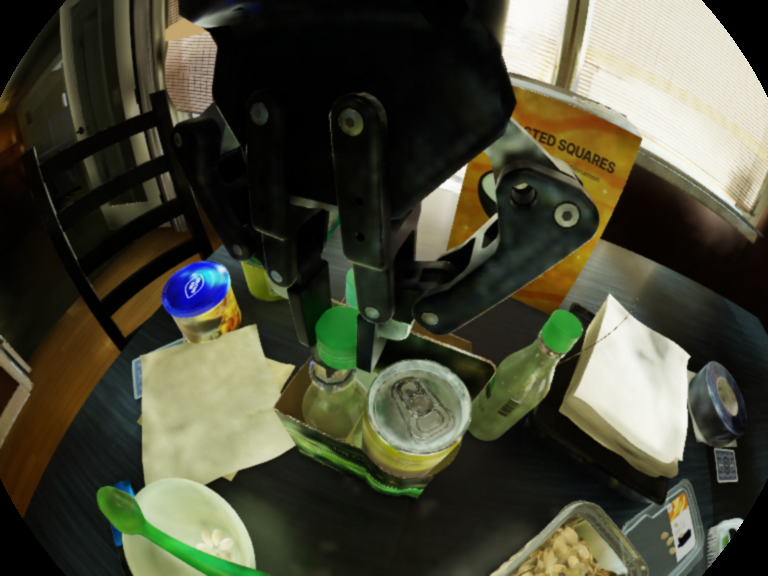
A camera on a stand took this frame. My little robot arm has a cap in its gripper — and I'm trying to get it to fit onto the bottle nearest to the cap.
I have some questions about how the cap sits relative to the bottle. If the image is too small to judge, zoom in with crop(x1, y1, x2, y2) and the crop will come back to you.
crop(290, 310, 410, 430)
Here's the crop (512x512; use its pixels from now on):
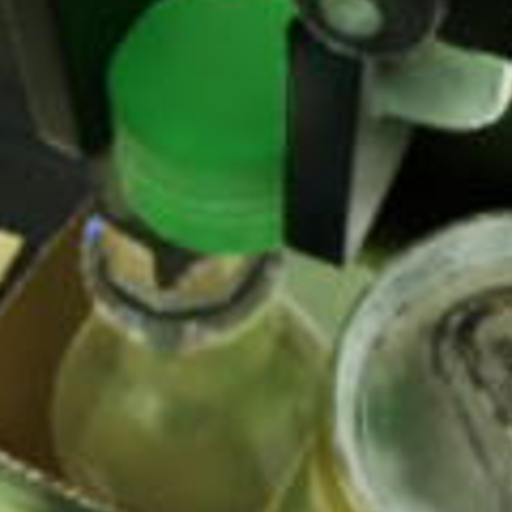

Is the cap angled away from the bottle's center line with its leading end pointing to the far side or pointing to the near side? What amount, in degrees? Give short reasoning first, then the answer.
If it were straight, the cap would be seen about 35° from end-on
It's seen about 35° from end-on
Its tail end leans 35 - 35 = 0°
Answer: 0°
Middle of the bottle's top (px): [173, 177]
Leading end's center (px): [232, 166]
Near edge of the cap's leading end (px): [241, 262]
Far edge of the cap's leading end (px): [225, 80]
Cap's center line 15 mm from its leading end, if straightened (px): [229, 85]
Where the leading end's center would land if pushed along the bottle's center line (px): [233, 181]
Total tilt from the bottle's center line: 0°
